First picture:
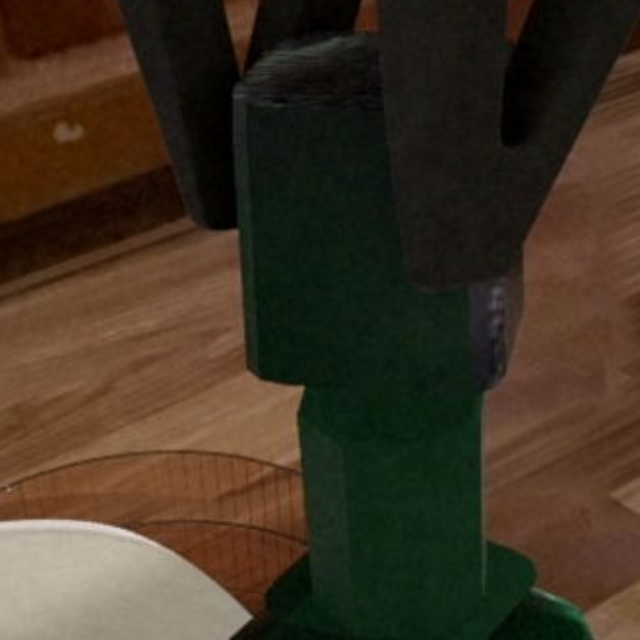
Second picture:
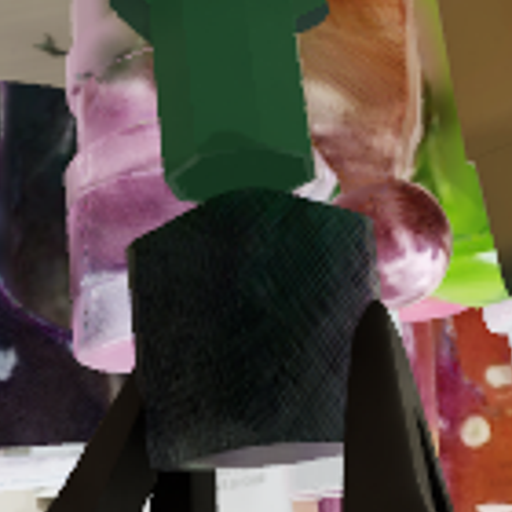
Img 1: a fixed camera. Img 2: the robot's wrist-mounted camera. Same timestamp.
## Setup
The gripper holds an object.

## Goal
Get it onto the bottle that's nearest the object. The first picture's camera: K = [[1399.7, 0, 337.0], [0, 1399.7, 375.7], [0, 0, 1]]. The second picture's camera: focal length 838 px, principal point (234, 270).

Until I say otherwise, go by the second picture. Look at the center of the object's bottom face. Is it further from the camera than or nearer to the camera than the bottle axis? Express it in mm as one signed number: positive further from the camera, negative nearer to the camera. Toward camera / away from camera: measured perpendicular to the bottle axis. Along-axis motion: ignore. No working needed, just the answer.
-0.1
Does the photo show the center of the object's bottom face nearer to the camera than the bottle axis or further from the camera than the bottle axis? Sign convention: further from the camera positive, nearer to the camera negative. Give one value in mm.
-0.1
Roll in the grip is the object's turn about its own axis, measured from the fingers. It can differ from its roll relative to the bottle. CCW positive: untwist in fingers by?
-27°
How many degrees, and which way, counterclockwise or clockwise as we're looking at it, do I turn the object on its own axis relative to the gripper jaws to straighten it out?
27 degrees clockwise
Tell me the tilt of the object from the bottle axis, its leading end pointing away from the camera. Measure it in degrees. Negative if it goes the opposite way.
+1
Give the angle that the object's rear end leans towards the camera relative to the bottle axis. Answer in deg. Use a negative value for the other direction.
+1
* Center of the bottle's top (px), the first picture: (391, 396)
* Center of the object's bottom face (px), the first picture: (389, 329)
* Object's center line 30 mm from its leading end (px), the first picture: (379, 86)
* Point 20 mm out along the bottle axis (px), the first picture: (384, 249)
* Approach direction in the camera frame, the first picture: [0.06, 0.85, 0.52]
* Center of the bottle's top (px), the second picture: (241, 178)
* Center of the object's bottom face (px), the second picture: (248, 237)
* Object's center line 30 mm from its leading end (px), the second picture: (268, 442)
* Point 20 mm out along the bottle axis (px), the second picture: (256, 306)
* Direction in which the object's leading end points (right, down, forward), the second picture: [-0.09, -0.95, 0.30]
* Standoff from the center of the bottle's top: 9.4 mm
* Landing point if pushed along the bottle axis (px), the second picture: (241, 178)
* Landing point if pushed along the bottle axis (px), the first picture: (392, 396)
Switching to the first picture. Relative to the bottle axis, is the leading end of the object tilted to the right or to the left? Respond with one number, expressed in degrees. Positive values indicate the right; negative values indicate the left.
0
